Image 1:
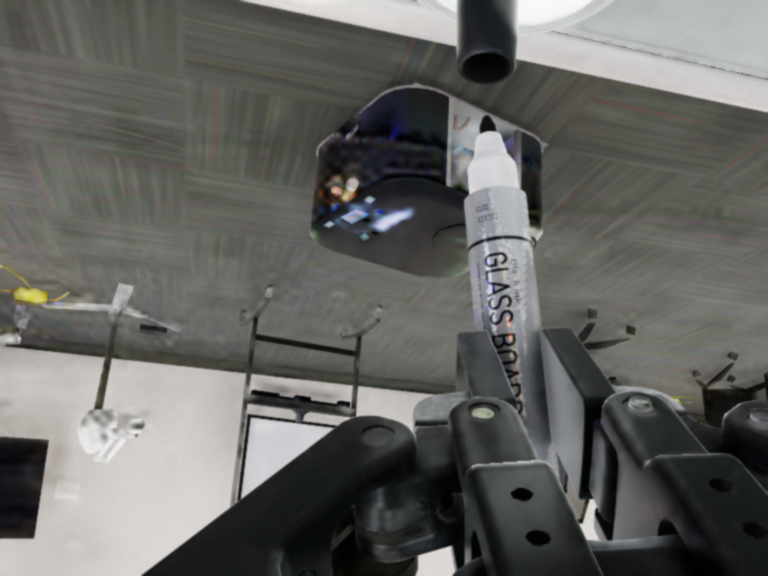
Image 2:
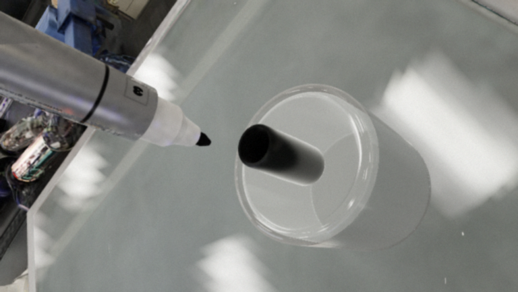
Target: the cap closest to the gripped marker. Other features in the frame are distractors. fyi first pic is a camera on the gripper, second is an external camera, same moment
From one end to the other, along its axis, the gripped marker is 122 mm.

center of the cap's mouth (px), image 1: (486, 67)
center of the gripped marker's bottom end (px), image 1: (486, 116)
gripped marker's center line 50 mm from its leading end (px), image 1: (504, 297)
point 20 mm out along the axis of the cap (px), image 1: (485, 130)
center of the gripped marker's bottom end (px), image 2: (209, 143)
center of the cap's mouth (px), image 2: (254, 144)
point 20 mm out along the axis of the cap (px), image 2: (214, 129)
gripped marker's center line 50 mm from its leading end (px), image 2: (32, 68)
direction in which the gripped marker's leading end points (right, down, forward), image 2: [0.66, 0.32, 0.68]
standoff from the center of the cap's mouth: 18.6 mm
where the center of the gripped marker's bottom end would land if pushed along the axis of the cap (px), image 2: (247, 156)
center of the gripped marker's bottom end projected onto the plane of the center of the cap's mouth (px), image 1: (487, 57)
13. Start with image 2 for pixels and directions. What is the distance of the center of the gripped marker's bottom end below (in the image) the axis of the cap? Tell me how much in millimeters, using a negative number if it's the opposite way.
4.6
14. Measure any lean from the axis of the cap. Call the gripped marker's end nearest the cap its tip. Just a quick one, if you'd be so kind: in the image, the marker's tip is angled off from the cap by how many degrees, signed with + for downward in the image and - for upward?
+3.0°
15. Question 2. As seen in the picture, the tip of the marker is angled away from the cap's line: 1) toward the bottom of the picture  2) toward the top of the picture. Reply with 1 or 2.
1
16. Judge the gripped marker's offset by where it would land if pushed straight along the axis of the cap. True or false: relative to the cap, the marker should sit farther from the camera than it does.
False
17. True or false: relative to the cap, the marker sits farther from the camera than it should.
True
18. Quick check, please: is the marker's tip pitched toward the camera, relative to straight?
Yes
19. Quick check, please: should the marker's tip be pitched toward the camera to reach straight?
No
